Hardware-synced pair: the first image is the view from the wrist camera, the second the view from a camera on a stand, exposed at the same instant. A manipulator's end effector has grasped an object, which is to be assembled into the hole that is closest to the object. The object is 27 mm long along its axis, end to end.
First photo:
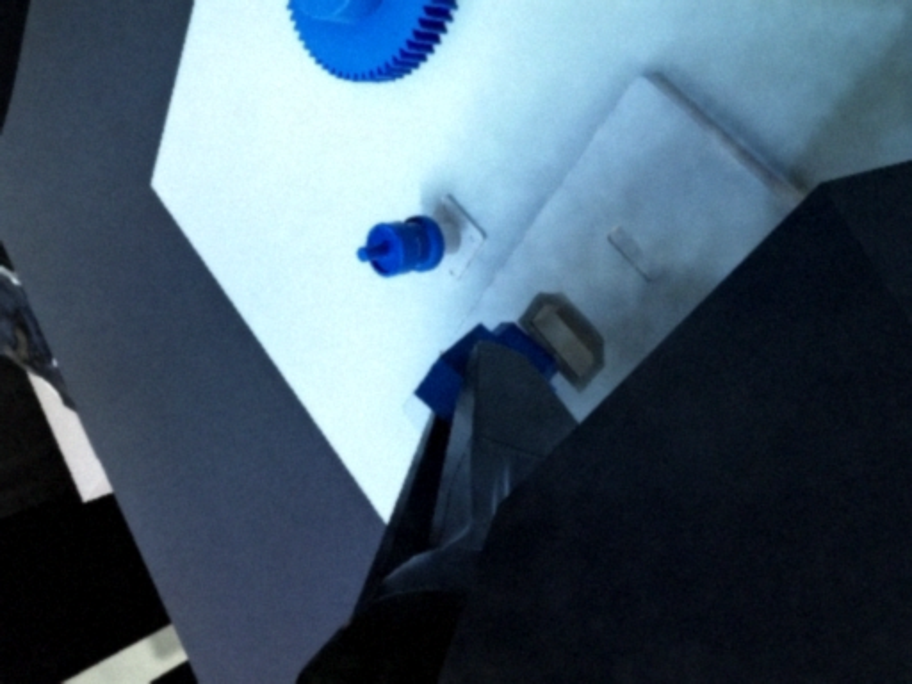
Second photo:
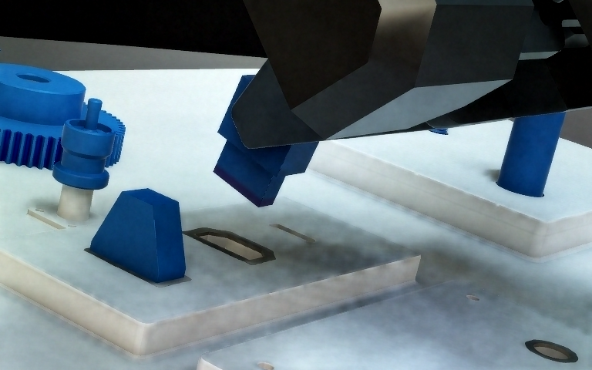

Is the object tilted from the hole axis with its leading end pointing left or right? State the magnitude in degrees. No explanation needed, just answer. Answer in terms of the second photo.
11° left

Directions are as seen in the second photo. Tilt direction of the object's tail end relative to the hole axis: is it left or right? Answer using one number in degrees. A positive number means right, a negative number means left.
+11

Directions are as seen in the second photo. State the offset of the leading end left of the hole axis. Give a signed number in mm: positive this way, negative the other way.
+0.3

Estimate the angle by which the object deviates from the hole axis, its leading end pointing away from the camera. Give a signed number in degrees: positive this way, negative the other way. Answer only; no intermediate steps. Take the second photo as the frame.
+9

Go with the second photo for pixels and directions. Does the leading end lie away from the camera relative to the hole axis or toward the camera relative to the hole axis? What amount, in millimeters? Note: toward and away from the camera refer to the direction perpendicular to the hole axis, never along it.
0.0 mm
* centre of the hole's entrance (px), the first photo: (564, 336)
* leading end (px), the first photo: (525, 351)
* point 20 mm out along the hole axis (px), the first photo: (513, 357)
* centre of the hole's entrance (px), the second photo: (233, 244)
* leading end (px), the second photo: (244, 187)
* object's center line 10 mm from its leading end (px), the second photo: (260, 154)
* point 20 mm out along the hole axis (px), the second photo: (250, 170)
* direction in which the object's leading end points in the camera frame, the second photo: [-0.39, 0.83, 0.39]
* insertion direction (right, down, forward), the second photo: [-0.22, 0.94, 0.25]
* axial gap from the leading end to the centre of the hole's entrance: 15.3 mm
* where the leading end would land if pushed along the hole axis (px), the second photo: (232, 244)
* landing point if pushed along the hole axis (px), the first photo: (563, 336)

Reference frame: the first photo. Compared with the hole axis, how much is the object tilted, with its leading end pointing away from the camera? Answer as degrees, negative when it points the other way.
+4

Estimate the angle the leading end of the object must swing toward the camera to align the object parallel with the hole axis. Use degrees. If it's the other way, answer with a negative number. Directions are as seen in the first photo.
+4
